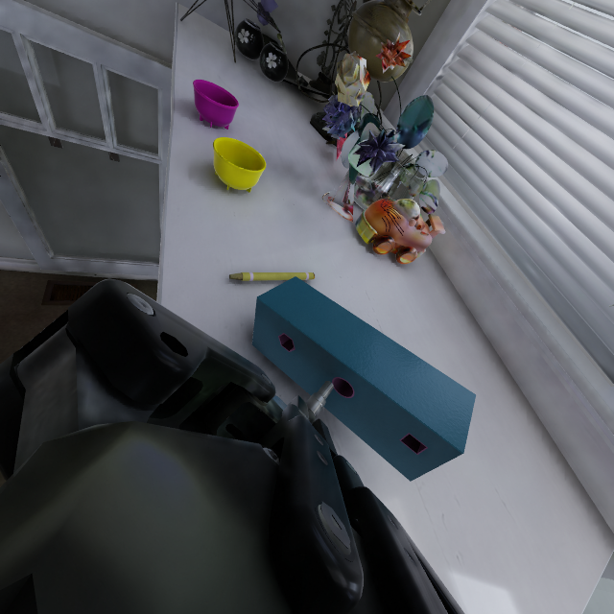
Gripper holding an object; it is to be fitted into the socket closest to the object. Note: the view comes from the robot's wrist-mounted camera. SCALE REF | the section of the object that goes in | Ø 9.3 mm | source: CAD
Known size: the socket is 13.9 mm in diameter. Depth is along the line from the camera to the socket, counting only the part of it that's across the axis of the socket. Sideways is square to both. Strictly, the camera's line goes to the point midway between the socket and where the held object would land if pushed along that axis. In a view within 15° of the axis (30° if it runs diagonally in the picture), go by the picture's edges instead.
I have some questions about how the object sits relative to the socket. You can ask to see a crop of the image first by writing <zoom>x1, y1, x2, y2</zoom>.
<zoom>280, 340, 380, 440</zoom>
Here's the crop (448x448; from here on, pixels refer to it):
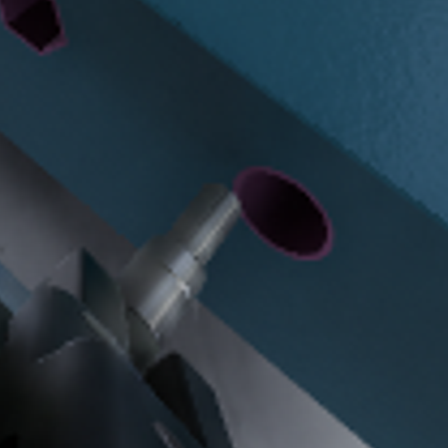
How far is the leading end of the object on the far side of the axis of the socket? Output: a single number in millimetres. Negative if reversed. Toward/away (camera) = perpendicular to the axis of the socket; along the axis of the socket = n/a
-2.1
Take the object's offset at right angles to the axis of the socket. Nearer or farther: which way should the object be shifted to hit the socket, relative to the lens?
Farther
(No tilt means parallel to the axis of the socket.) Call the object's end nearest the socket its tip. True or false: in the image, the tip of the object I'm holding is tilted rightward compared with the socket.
False
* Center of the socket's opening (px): (281, 213)
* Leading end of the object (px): (223, 198)
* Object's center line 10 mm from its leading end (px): (182, 254)
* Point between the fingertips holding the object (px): (79, 388)
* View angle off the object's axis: 60 degrees
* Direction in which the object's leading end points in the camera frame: [0.59, -0.51, 0.63]
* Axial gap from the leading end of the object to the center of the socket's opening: 5.9 mm
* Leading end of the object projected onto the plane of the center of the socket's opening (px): (247, 171)
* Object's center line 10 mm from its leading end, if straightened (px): (180, 248)
